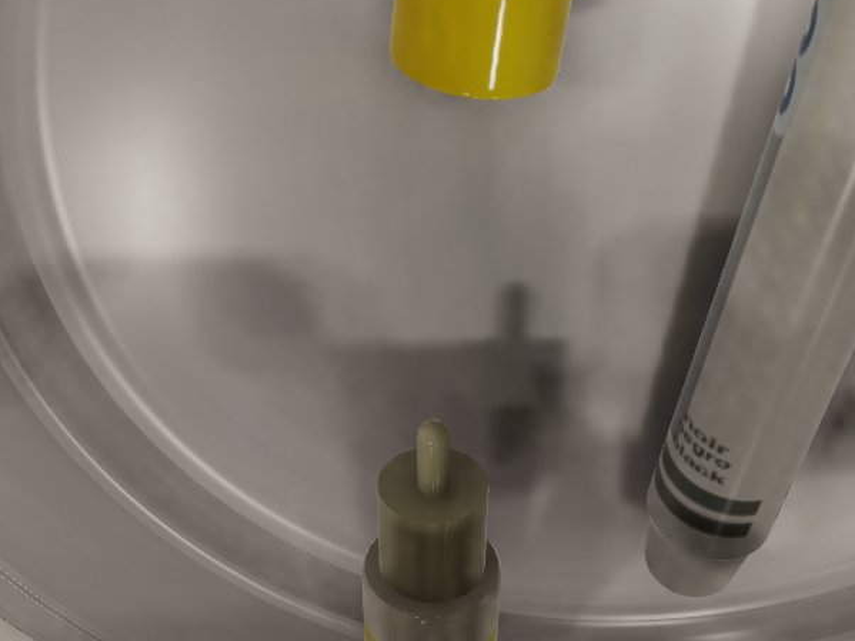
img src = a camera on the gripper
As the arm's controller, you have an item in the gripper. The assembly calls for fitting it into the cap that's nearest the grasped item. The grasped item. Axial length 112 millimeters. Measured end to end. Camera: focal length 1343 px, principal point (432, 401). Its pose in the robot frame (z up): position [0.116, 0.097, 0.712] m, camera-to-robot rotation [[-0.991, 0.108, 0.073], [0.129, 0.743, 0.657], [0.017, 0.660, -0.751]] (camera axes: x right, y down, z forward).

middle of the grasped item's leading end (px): (433, 423)
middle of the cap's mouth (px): (474, 60)
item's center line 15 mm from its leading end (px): (432, 535)
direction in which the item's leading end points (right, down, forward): [0.01, -0.77, -0.64]
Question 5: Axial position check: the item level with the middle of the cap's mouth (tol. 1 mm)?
no
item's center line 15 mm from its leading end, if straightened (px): (416, 537)
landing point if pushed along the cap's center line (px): (480, 112)
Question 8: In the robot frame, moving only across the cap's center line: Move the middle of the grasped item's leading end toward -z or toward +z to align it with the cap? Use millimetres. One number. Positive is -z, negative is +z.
9.5
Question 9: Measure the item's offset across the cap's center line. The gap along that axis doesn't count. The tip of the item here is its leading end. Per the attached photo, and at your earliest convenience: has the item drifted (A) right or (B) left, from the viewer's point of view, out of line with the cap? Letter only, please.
A
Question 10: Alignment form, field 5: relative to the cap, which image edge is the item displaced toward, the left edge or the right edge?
Right edge
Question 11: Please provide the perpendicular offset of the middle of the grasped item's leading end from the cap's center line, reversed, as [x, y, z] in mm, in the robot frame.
[0.2, 0.3, -9.5]
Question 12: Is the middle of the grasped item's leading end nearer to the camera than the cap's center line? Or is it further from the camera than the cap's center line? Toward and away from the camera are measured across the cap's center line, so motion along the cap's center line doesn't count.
nearer
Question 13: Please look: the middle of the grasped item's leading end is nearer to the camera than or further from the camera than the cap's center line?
nearer
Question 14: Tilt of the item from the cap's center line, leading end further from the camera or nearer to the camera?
nearer
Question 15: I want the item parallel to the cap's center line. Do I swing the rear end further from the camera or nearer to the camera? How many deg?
1.6° nearer
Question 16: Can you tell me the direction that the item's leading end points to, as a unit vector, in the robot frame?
[-0.14, -0.99, -0.02]
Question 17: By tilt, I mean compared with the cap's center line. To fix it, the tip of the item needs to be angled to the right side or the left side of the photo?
It needs to be angled to the right side.
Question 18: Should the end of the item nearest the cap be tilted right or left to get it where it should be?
right
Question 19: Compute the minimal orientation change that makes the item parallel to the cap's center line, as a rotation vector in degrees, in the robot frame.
[1, 0, -6]
